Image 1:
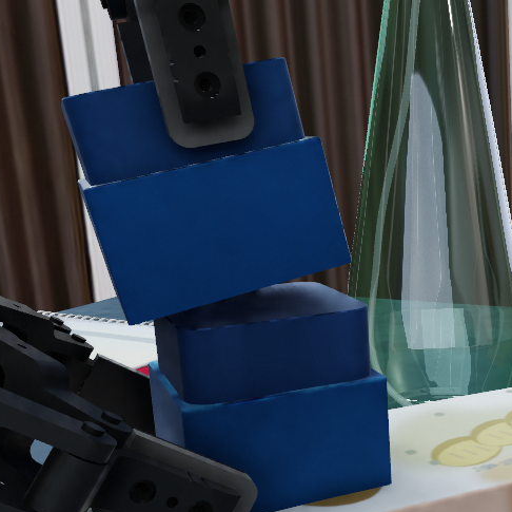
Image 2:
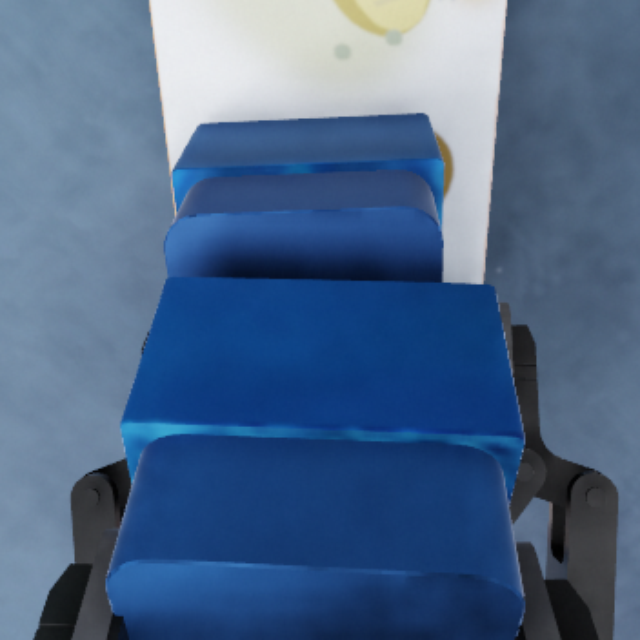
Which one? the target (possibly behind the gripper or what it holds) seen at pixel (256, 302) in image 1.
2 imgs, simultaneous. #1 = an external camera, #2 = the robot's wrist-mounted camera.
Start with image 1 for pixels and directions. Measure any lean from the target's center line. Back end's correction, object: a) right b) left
a
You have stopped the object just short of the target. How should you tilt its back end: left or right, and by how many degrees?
Right, 11°
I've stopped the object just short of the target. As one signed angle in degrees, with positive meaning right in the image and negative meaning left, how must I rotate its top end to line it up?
11°
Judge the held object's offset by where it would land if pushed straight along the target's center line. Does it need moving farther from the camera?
Yes.
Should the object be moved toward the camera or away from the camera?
away from the camera
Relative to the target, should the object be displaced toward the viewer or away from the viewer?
Away from the viewer
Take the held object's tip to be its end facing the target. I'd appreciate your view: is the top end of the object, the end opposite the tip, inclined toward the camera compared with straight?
Yes
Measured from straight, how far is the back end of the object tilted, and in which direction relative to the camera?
2°, toward the camera
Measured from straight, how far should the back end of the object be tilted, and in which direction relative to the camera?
2°, away from the camera
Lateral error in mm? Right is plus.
-8.5 mm
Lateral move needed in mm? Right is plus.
8.5 mm
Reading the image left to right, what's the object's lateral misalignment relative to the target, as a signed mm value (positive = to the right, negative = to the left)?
-8.5 mm
